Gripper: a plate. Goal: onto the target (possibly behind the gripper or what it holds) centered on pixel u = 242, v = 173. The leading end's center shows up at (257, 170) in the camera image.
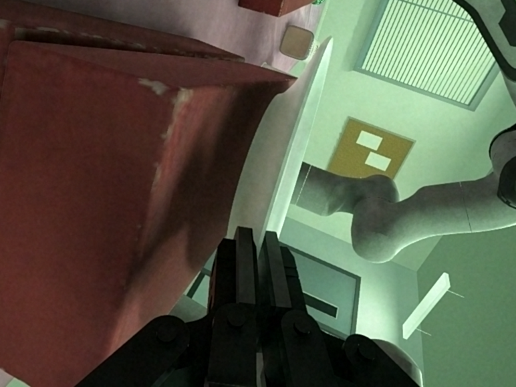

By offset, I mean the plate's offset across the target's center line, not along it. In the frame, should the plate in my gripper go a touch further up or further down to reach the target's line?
down
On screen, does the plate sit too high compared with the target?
Yes
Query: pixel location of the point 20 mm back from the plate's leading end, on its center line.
(288, 180)
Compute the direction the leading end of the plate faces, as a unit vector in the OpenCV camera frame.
[-0.95, -0.28, 0.16]
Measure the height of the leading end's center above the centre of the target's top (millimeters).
8.3 mm
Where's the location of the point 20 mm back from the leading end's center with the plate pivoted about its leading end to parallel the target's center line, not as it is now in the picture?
(287, 183)
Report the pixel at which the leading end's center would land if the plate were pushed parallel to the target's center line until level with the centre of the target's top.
(245, 165)
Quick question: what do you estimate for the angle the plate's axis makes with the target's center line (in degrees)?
4 deg
